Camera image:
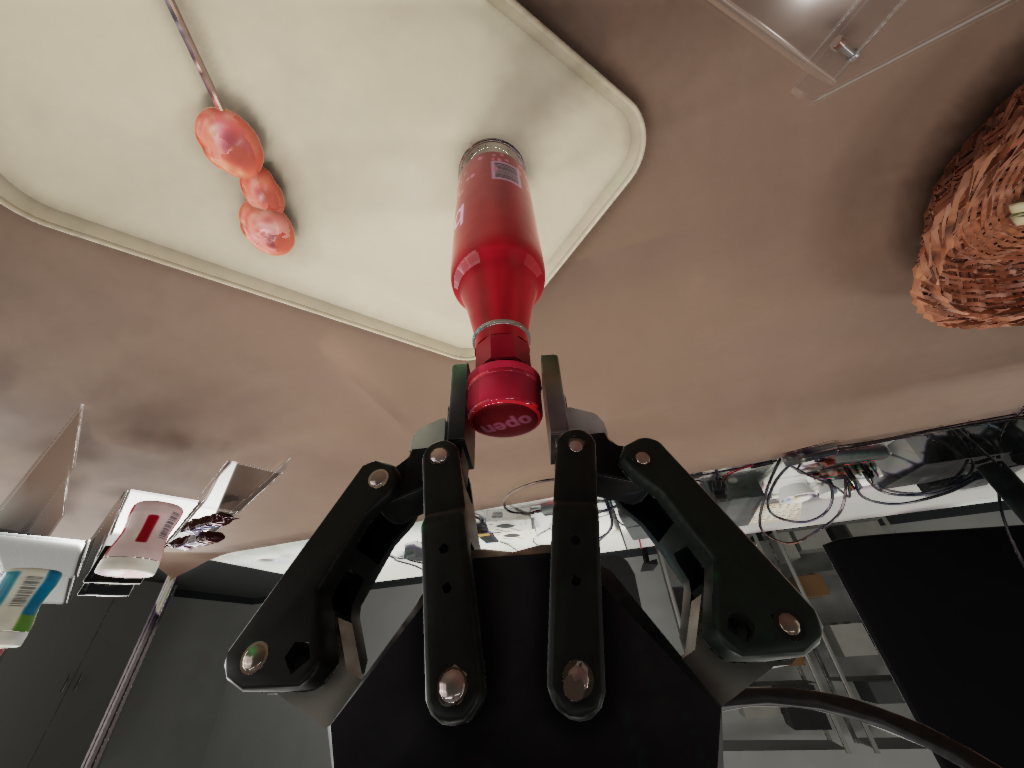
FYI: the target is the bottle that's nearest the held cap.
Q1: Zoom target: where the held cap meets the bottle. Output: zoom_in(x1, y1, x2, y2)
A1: zoom_in(450, 330, 570, 450)
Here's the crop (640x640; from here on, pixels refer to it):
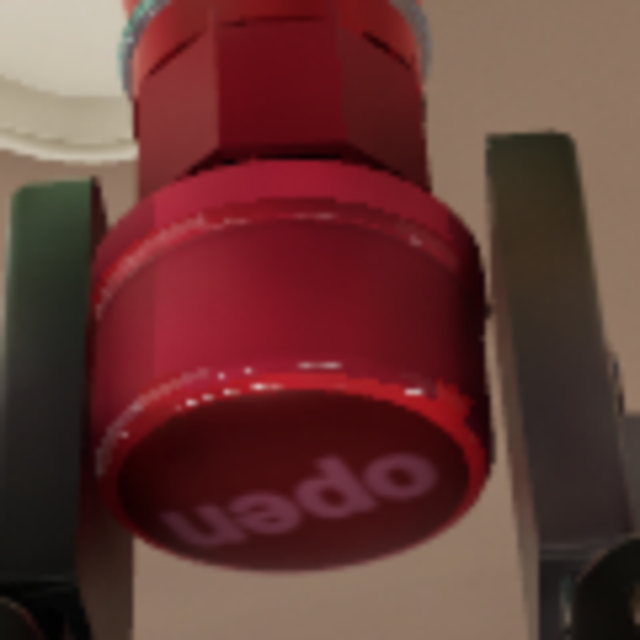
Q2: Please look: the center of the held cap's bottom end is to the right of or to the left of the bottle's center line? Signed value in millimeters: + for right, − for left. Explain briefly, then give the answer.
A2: Leading end at (287, 286), bottle at (286, 238)
Gap along the axis ≈ 7.1 mm
Pushed straight on, it lands at (283, 212)
Its miss has a component of 1.8 px left
Scale that way ≈ 12.99 px/mm
Offset = 1.8 / 12.99 = 0.1 mm
So: -0.1
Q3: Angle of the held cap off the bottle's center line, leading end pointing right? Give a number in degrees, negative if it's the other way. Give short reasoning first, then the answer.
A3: Leading end at (287, 286)
10 mm back along its center line: (291, 399)
If it were straight, that would be at (293, 398)
The difference has a component of 2.5 px left
At about 14.07 px/mm, that's 2.5 / 14.07 = 0.2 mm
Its back end leans asin(0.2 / 10) = 1° that way, so its leading end points right
So: +1
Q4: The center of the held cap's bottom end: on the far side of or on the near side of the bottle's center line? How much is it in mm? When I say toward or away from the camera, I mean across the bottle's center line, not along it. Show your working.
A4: Leading end at (287, 286), bottle at (286, 238)
Gap along the axis ≈ 7.1 mm
Pushed straight on, it lands at (283, 212)
Its miss has a component of 26.6 px to the near side
Scale that way ≈ 8.11 px/mm
Offset = 26.6 / 8.11 = 3.3 mm
So: 3.3 mm to the near side
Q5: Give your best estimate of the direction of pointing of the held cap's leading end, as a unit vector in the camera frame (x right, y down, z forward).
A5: [-0.04, -0.80, 0.59]
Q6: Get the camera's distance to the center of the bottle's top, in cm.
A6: 15.2 cm
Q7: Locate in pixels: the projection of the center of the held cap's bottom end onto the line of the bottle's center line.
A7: (290, 312)
